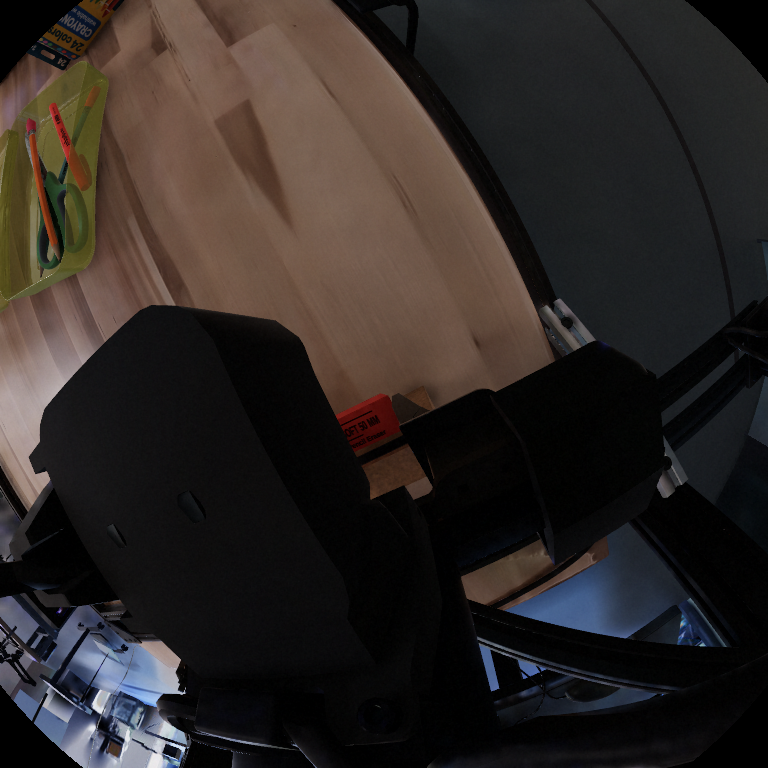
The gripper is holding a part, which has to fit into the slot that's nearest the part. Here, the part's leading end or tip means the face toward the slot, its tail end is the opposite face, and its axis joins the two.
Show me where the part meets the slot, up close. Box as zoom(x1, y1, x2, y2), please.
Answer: zoom(320, 390, 450, 520)
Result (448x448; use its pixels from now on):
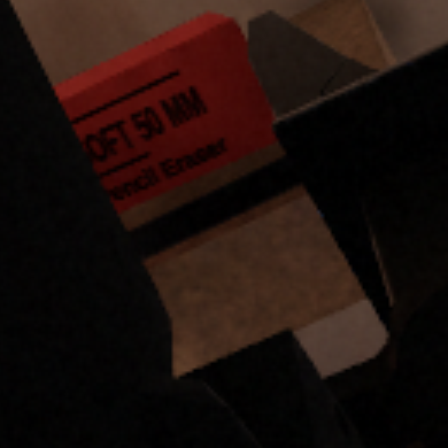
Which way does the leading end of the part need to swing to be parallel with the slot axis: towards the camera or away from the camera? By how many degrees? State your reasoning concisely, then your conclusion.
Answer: If it were straight, the part would be seen about 69° from end-on
It's seen about 63° from end-on
Its tail end leans 69 - 63 = 6° towards the camera, so its leading end points away from the camera
=> towards, 6°
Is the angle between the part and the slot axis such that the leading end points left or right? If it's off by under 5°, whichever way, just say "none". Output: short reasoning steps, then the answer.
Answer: Leading end at x=161, y=182
20 mm back along its center line: x=95, y=75
If it were straight, that would be at x=93, y=72
The difference has a component of 0.5 px right
At about 6.98 px/mm, that's 0.5 / 6.98 = 0.1 mm
Its tail end leans asin(0.1 / 20) = 0° that way
=> none
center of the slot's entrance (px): x=184, y=222
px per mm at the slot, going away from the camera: 2.7
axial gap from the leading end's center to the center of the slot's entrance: 7.4 mm
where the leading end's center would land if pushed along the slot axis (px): x=186, y=221
